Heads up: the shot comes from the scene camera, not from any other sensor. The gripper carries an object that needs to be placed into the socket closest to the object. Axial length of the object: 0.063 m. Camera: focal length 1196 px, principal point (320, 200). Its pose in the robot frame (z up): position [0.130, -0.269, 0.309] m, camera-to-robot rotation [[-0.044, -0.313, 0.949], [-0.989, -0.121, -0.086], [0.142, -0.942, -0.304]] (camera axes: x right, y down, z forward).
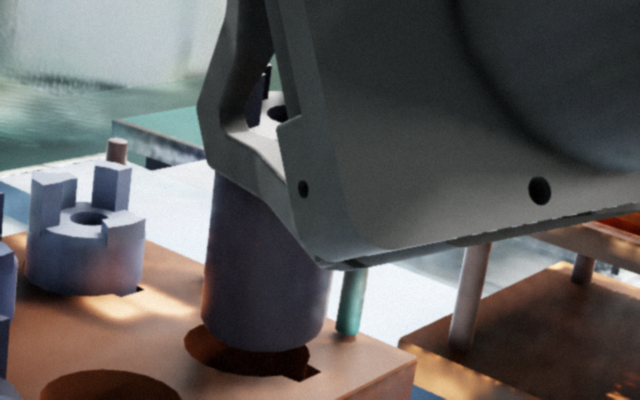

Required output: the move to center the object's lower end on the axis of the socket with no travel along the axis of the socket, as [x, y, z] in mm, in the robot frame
[-2.7, 0.6, 0.0]
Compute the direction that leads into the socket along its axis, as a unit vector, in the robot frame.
[0.00, 0.00, -1.00]
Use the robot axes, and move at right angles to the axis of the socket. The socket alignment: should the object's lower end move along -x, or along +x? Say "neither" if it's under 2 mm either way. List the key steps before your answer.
Move right ≈ -0.5 mm, along [-0.05, -1.00, 0.00]
Move farther from the camera ≈ -2.7 mm, along [1.00, -0.05, 0.00]
x: -0.5 × -0.05 + -2.7 × 1.0 = -2.7 mm
Final answer: -x
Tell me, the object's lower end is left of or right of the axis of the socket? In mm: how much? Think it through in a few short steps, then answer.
Lower end at (261, 319), socket at (255, 350)
Gap along the axis ≈ 6.7 mm
Pushed straight in, it lands at (257, 345)
Its miss has a component of 2.1 px right
Scale that way ≈ 4.32 px/mm
Offset = 2.1 / 4.32 = 0.5 mm
Final answer: right, 0.5 mm
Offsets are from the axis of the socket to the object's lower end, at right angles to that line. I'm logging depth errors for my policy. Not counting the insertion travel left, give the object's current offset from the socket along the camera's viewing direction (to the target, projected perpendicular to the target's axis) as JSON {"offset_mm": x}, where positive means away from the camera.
{"offset_mm": 2.7}
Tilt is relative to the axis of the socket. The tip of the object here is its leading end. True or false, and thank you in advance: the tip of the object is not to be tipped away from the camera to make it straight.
True
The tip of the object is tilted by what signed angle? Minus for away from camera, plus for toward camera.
-9°
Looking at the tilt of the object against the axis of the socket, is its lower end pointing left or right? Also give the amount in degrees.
0 degrees
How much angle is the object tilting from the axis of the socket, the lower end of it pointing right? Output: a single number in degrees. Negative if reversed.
0
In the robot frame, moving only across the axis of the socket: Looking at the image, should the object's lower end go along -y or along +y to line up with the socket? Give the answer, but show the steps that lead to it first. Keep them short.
Move right ≈ -0.5 mm, along [-0.05, -1.00, 0.00]
Move farther from the camera ≈ -2.7 mm, along [1.00, -0.05, 0.00]
y: -0.5 × -1.0 + -2.7 × -0.05 = 0.6 mm
Final answer: +y
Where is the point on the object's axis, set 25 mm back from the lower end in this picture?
(273, 224)
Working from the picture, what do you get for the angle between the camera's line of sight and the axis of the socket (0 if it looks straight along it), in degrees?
65 degrees
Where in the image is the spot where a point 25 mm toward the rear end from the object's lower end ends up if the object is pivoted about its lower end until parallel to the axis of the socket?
(275, 217)
